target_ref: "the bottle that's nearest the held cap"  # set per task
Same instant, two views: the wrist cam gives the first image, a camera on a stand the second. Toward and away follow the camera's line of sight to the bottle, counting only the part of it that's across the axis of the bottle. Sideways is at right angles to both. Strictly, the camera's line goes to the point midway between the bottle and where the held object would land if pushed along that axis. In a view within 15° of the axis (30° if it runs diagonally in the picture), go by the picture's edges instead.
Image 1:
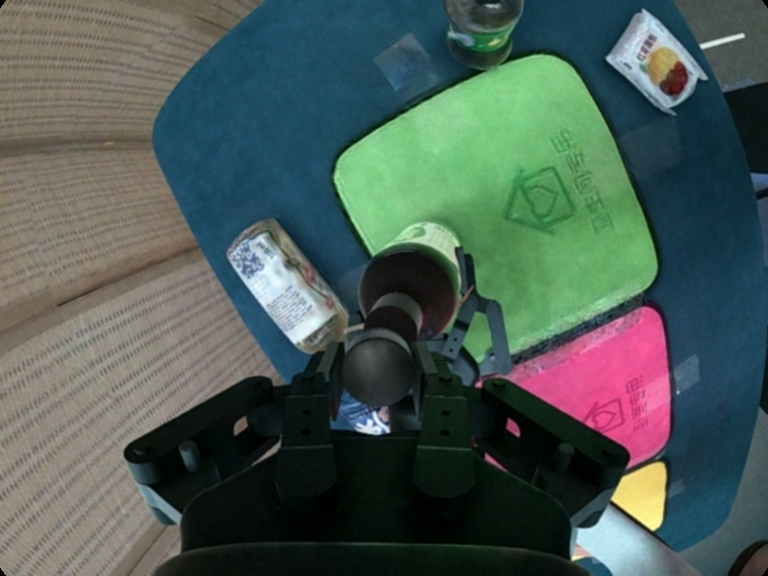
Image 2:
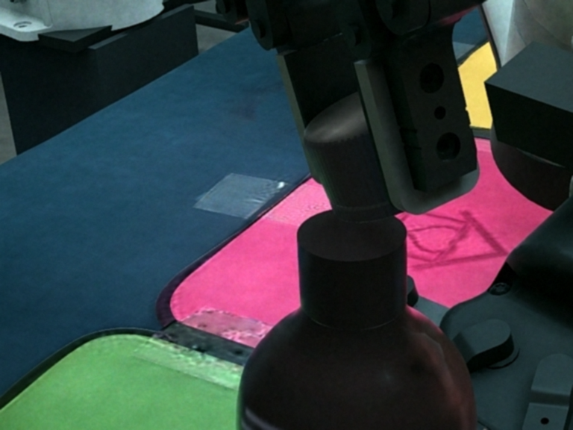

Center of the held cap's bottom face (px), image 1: (378, 359)
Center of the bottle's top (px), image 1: (390, 331)
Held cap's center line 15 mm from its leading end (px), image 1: (377, 369)
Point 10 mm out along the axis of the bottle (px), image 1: (385, 340)
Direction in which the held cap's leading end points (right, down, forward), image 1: [-0.02, -0.06, 1.00]
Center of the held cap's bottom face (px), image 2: (396, 189)
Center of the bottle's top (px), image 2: (351, 232)
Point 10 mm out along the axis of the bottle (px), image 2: (350, 197)
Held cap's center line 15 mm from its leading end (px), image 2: (373, 137)
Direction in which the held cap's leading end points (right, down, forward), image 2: [0.40, 0.84, 0.36]
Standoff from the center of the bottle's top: 10.5 mm
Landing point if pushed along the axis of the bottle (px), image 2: (396, 226)
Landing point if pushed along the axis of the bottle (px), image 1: (383, 349)

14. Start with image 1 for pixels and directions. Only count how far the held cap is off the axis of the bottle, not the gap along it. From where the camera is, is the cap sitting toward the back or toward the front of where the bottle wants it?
back

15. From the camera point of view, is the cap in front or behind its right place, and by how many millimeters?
Behind, 11.6 mm

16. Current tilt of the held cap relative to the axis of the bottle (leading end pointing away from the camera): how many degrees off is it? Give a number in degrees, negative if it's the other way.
20

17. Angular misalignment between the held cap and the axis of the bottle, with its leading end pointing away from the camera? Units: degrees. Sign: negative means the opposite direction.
20

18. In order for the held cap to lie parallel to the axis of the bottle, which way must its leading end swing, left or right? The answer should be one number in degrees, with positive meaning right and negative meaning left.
7

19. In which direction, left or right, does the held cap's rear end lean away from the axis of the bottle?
Right

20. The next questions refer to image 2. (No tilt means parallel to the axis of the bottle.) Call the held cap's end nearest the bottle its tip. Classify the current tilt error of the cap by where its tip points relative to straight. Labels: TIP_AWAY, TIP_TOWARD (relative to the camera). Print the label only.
TIP_TOWARD
